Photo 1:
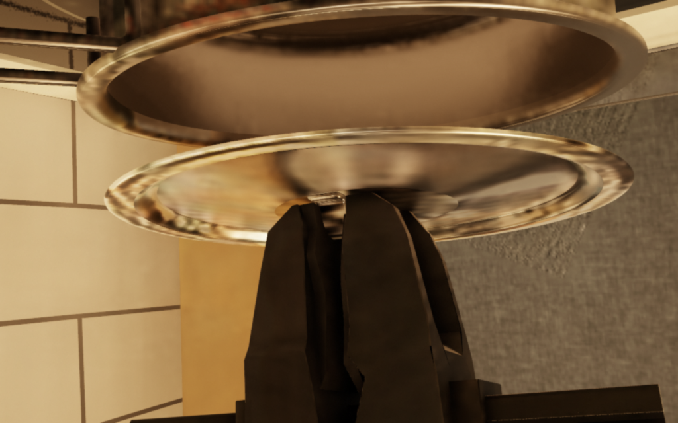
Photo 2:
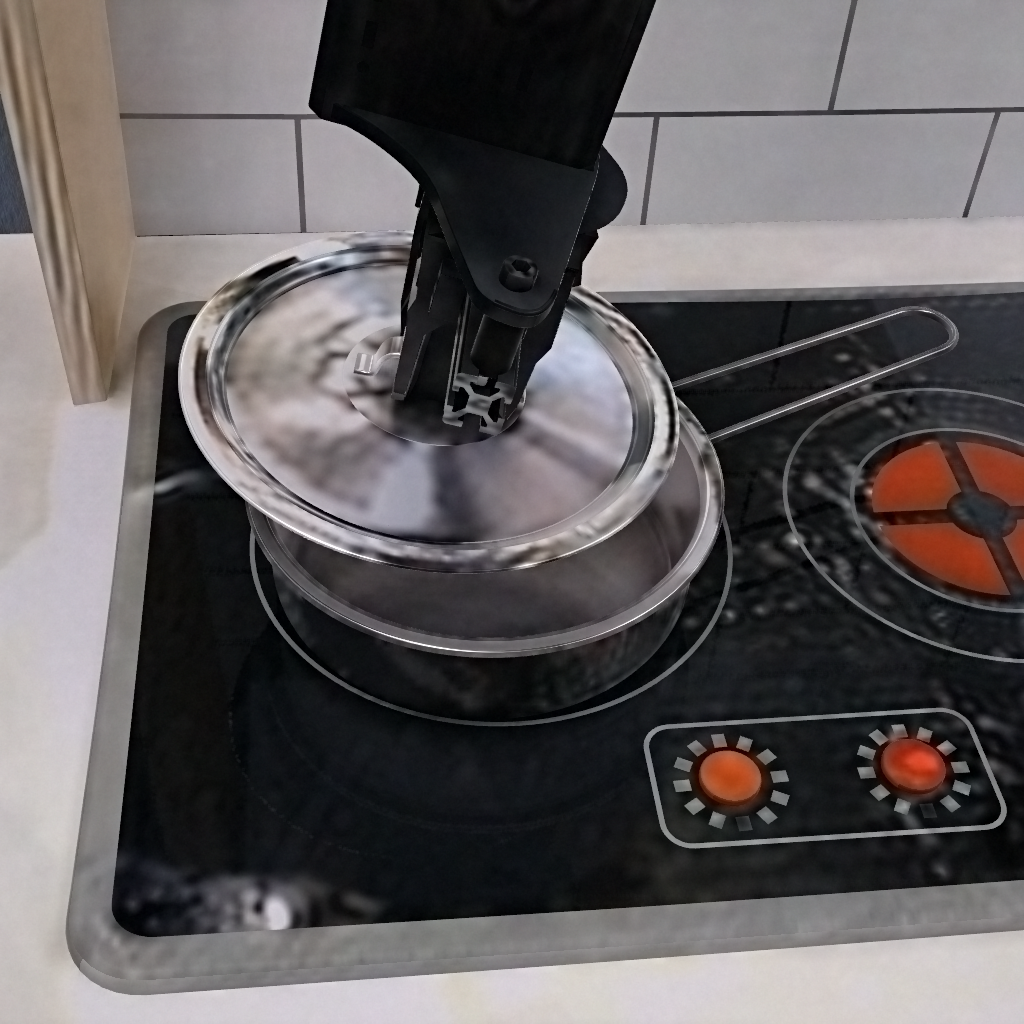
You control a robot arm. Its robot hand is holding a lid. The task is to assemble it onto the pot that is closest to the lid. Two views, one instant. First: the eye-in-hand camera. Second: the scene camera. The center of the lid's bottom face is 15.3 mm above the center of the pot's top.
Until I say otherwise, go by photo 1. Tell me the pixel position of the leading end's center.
(365, 194)
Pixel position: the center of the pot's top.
(359, 106)
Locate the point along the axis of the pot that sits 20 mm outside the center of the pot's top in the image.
(366, 212)
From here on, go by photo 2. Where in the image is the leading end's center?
(432, 393)
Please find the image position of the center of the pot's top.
(485, 468)
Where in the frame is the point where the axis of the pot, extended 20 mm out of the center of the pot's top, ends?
(488, 393)
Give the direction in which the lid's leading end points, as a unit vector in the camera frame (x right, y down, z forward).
[-0.17, 0.68, 0.71]
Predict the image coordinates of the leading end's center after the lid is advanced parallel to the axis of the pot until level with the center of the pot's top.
(432, 450)
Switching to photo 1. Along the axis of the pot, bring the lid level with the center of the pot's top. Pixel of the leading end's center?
(360, 120)
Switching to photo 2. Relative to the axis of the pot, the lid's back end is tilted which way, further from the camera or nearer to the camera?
Nearer
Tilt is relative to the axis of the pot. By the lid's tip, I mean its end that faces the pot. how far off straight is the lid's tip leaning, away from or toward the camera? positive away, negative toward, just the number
+2°
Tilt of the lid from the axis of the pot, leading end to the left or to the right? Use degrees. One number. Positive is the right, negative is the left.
-7
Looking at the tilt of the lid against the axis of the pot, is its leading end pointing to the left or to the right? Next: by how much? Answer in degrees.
7 degrees left
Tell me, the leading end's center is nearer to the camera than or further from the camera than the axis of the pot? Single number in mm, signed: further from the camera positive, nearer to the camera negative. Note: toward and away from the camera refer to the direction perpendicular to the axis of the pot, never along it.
5.3
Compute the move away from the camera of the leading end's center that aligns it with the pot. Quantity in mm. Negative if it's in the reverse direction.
-5.3
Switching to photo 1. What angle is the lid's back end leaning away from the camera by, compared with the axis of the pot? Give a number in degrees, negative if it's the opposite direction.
-7
